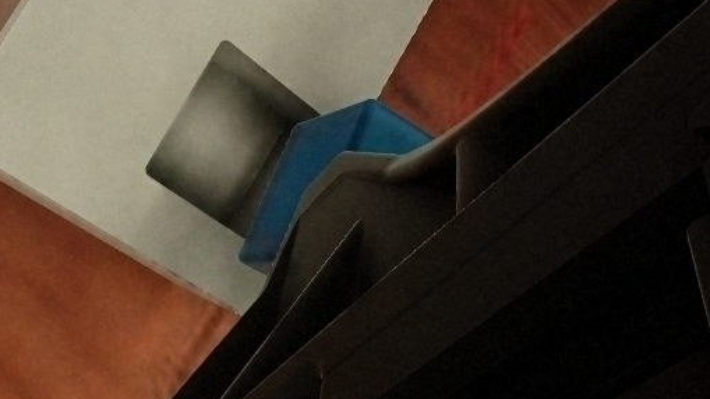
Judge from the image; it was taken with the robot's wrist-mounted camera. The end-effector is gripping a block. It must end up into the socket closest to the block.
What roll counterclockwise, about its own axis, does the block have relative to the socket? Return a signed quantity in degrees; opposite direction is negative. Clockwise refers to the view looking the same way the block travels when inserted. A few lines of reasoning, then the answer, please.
Across its leading end, its midline runs from [298, 293] to [353, 158]
Matched to the socket, that would run from [294, 291] to [357, 160]
So it's rolled about 4° counterclockwise
=> 4

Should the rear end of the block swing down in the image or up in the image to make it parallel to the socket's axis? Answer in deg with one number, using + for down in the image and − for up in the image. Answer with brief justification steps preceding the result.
Leading end at [326, 224]
10 mm back along its center line: [350, 221]
If it were straight, that would be at [354, 232]
The difference has a component of 9.5 px up in the image
At about 5.11 px/mm, that's 9.5 / 5.11 = 1.9 mm
Its rear end leans asin(1.9 / 10) = 11° that way, so its leading end points down in the image
=> 11

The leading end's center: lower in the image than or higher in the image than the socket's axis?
Lower

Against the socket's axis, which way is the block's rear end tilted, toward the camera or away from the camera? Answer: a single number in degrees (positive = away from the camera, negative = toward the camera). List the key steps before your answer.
Leading end at [326, 224]
10 mm back along its center line: [350, 221]
If it were straight, that would be at [354, 232]
The difference has a component of 5.0 px toward the camera
At about 4.15 px/mm, that's 5.0 / 4.15 = 1.2 mm
Its rear end leans asin(1.2 / 10) = 7° that way, so its leading end points away from the camera
=> -7

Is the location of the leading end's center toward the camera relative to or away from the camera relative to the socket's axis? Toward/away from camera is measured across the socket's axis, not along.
Away

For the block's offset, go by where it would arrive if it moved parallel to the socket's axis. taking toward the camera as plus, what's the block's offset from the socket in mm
-15.9 mm

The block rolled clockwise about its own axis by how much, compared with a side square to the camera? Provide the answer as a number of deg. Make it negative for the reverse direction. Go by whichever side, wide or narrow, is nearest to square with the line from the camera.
32

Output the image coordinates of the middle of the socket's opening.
[242, 146]

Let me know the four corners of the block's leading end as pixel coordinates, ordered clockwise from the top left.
[293, 121], [410, 192], [358, 324], [233, 260]

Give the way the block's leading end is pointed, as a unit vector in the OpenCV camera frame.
[-0.45, 0.03, 0.89]

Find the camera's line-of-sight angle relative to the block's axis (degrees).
28 degrees

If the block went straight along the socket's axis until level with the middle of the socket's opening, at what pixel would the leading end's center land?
[294, 215]

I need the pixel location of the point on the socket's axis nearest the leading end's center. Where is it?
[273, 151]
